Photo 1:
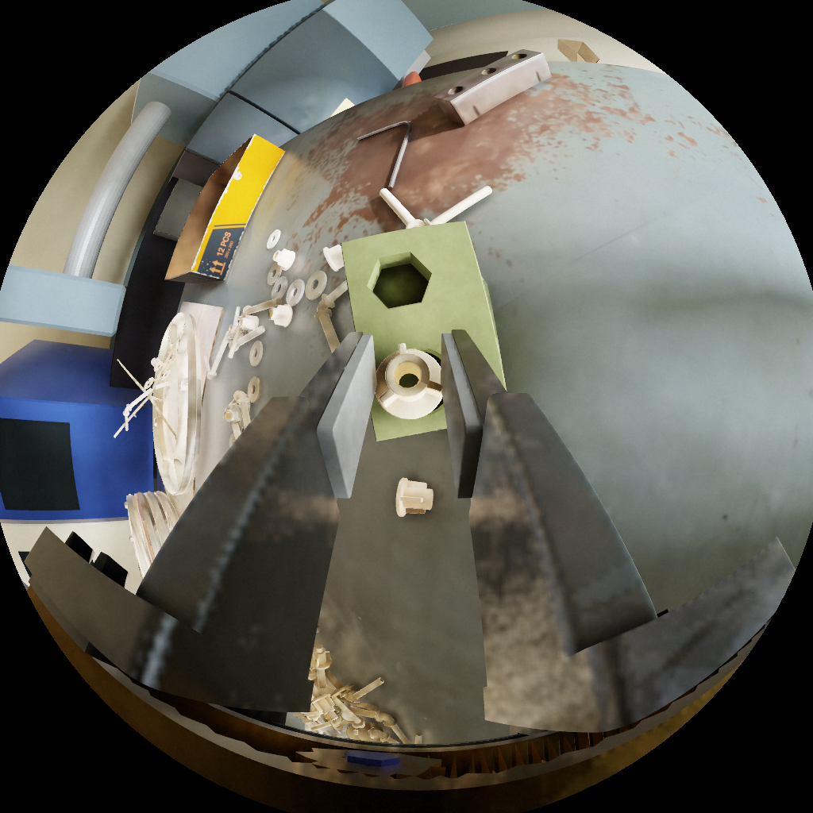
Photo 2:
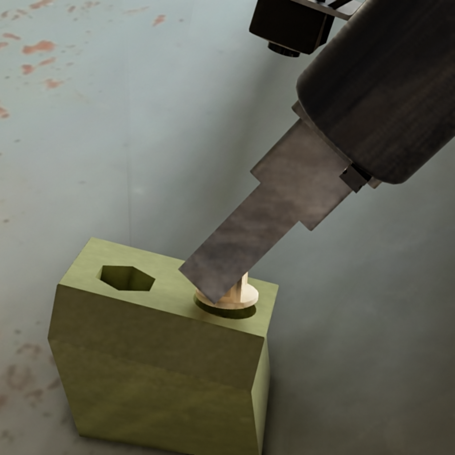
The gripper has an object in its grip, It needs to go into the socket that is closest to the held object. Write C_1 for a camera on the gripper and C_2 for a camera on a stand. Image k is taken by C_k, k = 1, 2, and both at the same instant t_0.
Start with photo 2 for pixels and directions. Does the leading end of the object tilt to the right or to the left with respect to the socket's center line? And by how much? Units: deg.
Right, 7°
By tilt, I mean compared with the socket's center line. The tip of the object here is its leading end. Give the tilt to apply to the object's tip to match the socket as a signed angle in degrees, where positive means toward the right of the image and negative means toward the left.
-7°
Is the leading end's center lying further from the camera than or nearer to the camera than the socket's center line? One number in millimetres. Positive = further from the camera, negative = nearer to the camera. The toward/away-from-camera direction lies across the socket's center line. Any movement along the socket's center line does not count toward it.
-3.8
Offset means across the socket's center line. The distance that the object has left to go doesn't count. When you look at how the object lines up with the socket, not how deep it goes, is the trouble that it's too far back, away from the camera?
No
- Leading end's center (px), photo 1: [409, 384]
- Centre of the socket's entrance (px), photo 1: [420, 381]
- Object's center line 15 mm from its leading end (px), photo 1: [407, 376]
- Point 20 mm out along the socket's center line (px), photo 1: [420, 380]
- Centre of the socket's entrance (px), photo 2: [224, 303]
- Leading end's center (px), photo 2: [226, 296]
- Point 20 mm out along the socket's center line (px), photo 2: [235, 257]
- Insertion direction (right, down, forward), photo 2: [-0.21, 0.91, 0.36]
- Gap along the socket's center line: 4.8 mm
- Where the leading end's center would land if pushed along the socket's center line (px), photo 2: [223, 307]
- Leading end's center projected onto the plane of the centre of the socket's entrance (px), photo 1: [409, 384]
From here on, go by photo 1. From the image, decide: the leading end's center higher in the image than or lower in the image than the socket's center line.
Lower
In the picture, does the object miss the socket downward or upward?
It misses downward in the picture.
